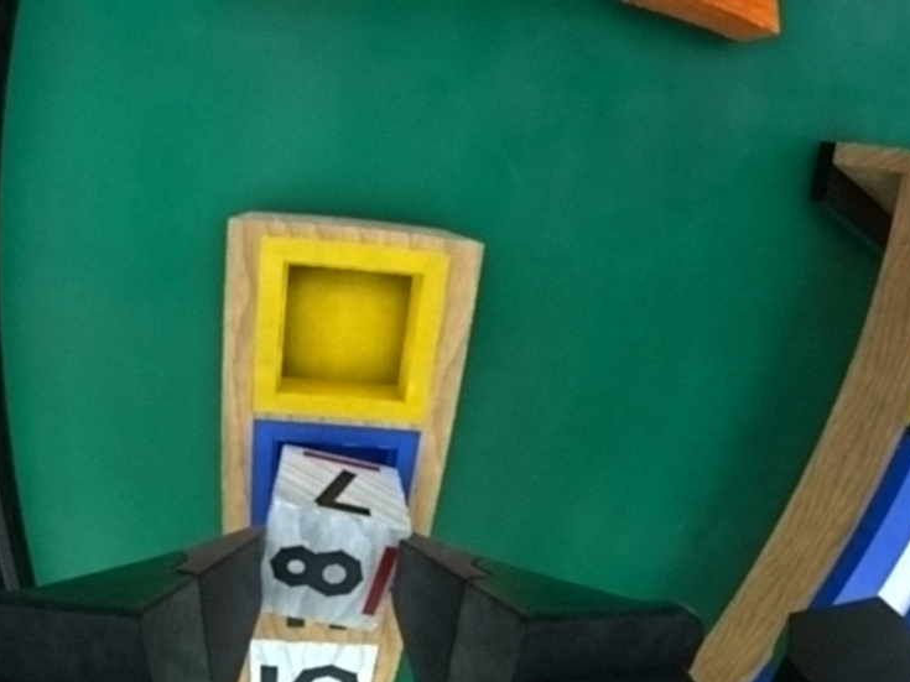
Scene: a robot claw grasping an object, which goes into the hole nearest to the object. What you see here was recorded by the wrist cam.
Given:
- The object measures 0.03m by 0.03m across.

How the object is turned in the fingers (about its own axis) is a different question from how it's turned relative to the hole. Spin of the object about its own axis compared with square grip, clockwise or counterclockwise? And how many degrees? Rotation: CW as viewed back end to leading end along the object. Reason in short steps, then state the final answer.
Across its leading end, its midline runs from (272, 494) to (381, 517)
Square in the fingers, that would run from (271, 504) to (383, 506)
So it's rolled about 12° clockwise
Answer: 12° clockwise
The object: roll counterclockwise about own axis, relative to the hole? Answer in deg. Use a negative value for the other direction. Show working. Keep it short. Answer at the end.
Across its leading end, its midline runs from (272, 494) to (381, 517)
Matched to the hole, that would run from (271, 501) to (383, 509)
So it's rolled about 9° clockwise
Answer: -9
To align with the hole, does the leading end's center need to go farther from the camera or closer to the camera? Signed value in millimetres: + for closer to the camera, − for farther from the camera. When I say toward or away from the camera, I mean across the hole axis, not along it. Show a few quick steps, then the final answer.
Leading end at (327, 505), hole at (330, 497)
Gap along the axis ≈ 4.8 mm
Pushed straight in, it lands at (327, 496)
Its miss has a component of 0.7 px closer to the camera
Scale that way ≈ 3.1 px/mm
Offset = 0.7 / 3.1 = 0.2 mm
Answer: -0.2
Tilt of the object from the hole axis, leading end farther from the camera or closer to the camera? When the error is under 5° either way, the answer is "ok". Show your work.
Leading end at (327, 505)
30 mm back along its center line: (327, 572)
If it were straight, that would be at (330, 577)
The difference has a component of 4.7 px closer to the camera
At about 3.46 px/mm, that's 4.7 / 3.46 = 1.4 mm
Its back end leans asin(1.4 / 30) = 3° that way, so its leading end points farther from the camera
Answer: ok
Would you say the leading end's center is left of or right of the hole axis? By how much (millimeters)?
0.8 mm left
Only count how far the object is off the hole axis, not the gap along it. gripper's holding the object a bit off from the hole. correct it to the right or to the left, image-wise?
to the right
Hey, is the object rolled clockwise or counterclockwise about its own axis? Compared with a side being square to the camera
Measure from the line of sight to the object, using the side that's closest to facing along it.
clockwise
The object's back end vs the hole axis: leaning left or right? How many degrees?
1° left
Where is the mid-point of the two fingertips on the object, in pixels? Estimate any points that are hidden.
(328, 539)
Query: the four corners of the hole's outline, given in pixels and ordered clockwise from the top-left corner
(274, 440), (396, 448), (380, 547), (270, 541)
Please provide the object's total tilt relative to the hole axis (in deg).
3
